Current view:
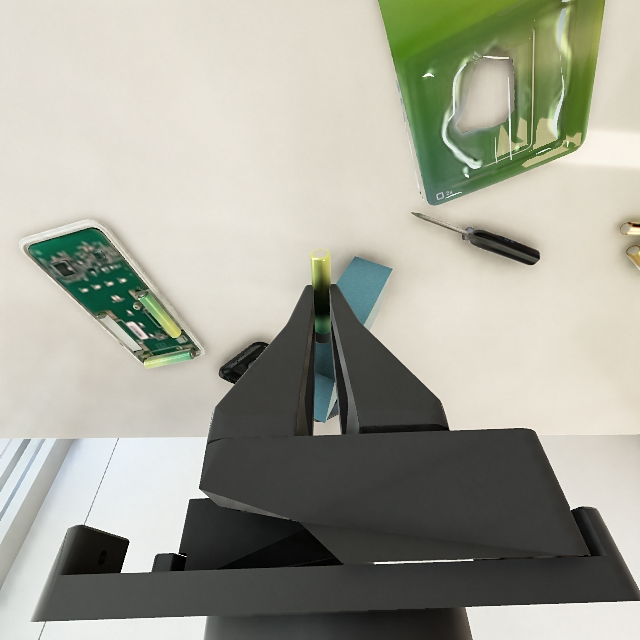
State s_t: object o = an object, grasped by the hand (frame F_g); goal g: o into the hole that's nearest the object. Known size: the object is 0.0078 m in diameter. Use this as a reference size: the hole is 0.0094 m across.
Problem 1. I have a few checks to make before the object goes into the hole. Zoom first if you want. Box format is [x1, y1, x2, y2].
[280, 280, 390, 390]
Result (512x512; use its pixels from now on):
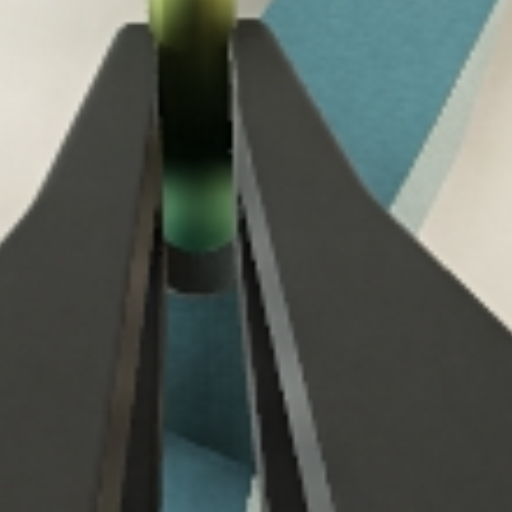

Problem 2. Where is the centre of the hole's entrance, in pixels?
(193, 260)

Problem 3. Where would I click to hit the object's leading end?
(200, 232)

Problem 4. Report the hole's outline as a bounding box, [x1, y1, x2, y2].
[148, 227, 238, 294]

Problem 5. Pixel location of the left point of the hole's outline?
(148, 252)

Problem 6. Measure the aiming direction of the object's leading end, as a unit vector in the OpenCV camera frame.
[0.03, 0.72, 0.70]

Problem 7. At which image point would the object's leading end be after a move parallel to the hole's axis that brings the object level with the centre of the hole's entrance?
(192, 276)

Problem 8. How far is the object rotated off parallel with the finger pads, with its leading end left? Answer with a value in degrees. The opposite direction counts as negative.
-0.1

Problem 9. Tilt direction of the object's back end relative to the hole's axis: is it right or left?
left

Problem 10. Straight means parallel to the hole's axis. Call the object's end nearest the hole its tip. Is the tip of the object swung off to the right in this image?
Yes.

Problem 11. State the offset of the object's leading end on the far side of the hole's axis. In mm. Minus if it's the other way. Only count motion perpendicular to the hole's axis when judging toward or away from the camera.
-2.2
